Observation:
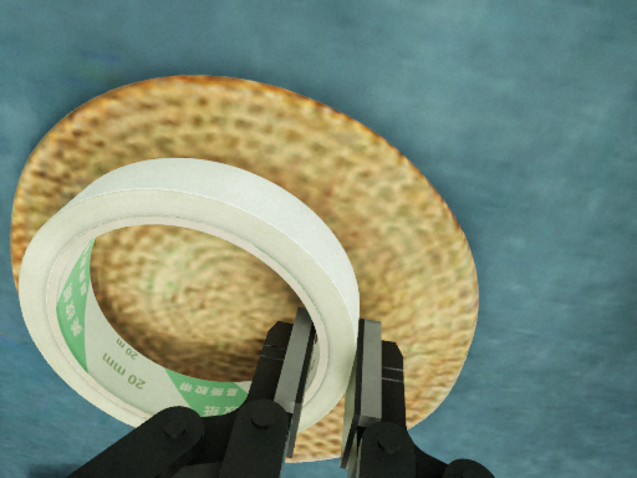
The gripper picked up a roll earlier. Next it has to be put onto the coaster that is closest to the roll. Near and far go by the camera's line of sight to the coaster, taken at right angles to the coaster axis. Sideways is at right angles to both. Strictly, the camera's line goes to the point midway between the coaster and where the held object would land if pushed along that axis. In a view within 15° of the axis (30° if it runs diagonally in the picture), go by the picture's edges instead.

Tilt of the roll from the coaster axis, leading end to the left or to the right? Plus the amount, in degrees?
left, 1 degree
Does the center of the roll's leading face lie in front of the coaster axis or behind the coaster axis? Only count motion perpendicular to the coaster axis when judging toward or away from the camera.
in front
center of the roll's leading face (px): (206, 297)
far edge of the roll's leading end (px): (166, 388)
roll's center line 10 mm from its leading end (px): (196, 318)
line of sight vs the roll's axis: 43 degrees
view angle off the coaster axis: 44 degrees
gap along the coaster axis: 0.43 cm
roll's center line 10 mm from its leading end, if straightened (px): (195, 318)
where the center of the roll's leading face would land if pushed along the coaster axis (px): (210, 289)
